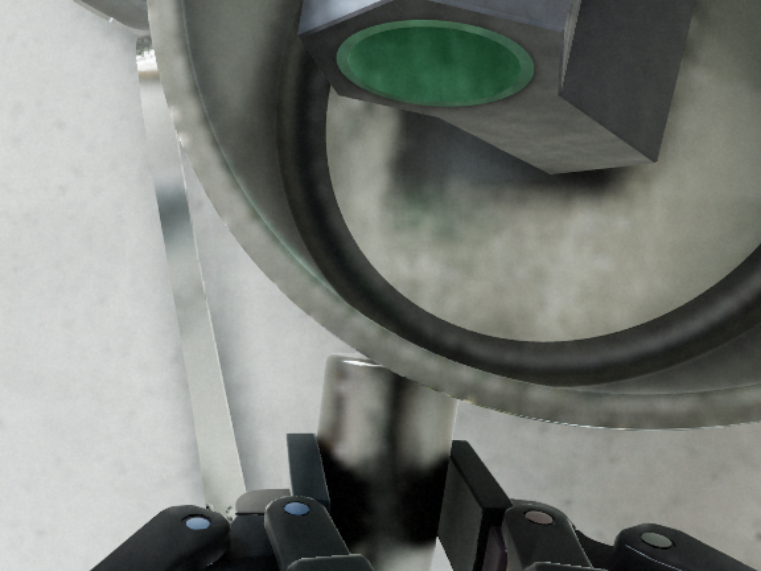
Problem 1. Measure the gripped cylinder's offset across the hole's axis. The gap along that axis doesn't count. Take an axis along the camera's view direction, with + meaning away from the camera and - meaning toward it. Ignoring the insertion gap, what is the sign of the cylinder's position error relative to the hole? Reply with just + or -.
+
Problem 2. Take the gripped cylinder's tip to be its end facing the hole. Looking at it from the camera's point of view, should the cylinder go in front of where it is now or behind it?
front
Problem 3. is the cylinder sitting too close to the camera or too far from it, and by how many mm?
too far from the camera, 7 mm
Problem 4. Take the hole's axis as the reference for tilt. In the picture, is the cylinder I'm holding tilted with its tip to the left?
Yes
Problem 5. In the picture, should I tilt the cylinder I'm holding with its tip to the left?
No
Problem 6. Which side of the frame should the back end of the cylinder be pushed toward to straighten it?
Left
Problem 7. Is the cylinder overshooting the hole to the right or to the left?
right
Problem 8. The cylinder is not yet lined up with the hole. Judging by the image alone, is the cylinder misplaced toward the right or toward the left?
Toward the right
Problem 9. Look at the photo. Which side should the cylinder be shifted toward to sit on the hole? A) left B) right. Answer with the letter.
A
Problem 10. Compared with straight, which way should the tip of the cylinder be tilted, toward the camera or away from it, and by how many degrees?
Away from the camera, 3.6°
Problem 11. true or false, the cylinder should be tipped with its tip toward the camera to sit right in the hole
false
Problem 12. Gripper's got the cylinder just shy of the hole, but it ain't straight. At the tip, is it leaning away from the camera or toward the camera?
Toward
